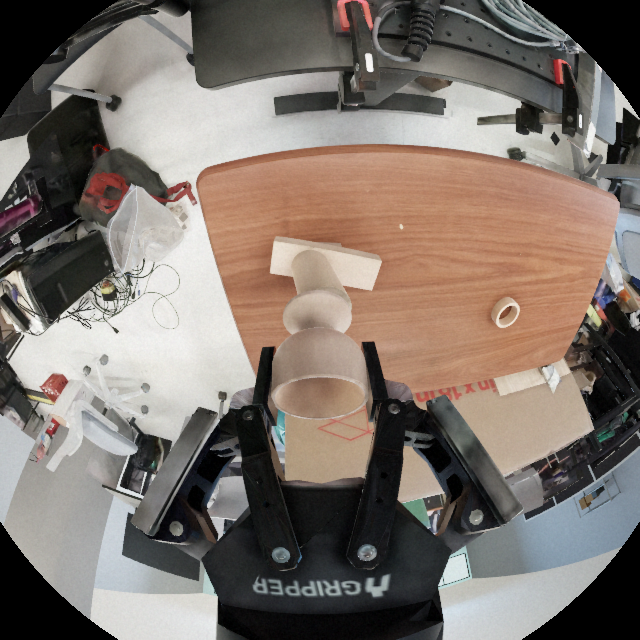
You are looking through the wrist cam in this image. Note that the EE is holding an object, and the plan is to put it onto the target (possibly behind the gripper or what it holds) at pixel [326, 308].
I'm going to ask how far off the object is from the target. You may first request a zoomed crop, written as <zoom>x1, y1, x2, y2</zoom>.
<zoom>210, 250, 380, 420</zoom>
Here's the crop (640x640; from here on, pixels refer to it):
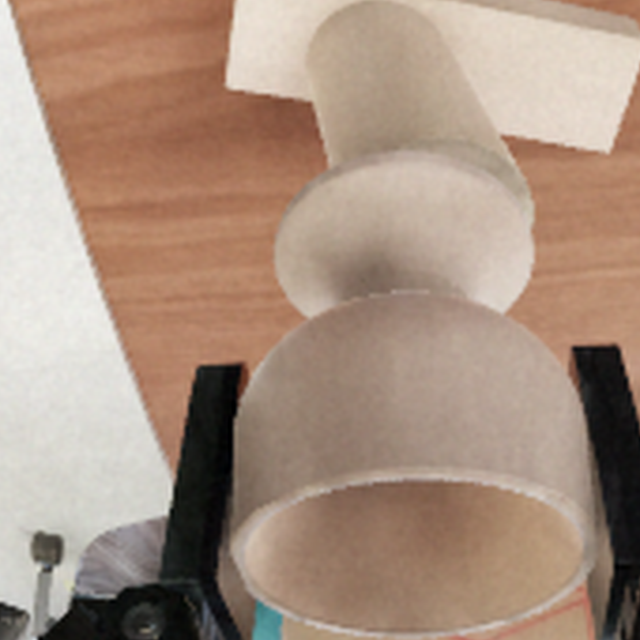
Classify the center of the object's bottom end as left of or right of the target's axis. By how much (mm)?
6.1 mm left
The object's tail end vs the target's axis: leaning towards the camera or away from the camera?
Away
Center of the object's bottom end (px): [403, 245]
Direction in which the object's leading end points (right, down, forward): [-0.03, -0.71, 0.70]
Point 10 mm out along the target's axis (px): [442, 254]
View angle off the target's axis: 34 degrees
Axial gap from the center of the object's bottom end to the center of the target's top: 5.1 mm
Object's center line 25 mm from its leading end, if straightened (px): [406, 347]
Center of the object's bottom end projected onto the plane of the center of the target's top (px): [403, 228]
